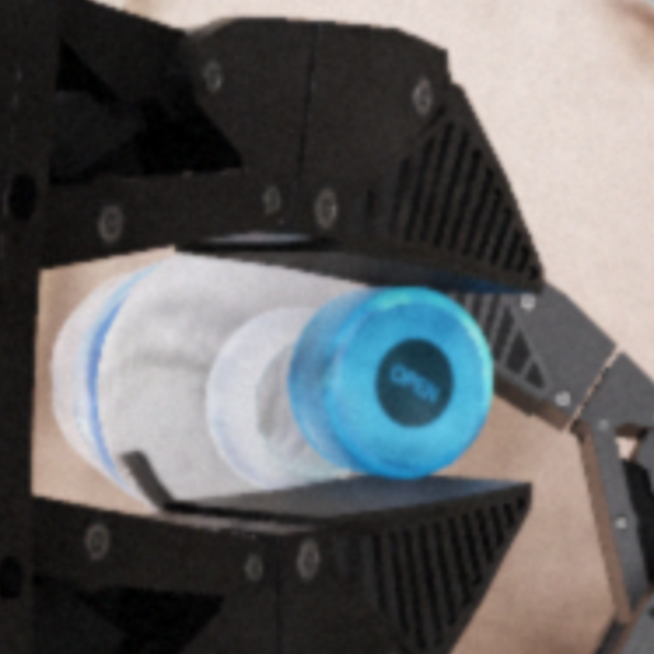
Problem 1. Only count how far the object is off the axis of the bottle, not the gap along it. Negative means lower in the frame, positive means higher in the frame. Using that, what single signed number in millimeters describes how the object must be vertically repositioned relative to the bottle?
-5.3 mm

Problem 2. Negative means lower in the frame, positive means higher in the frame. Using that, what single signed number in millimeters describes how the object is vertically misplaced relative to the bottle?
+5.3 mm

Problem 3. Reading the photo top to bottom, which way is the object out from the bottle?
Toward the top

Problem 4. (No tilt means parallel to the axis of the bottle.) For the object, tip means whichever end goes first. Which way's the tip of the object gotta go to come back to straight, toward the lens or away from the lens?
Away

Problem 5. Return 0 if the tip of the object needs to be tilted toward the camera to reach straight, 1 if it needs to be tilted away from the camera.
1

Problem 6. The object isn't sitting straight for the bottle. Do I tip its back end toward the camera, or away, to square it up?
Toward

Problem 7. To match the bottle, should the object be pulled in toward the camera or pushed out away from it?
Pulled in

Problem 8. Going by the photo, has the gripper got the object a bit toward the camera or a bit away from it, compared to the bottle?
A bit away from the camera, 7.4 mm.
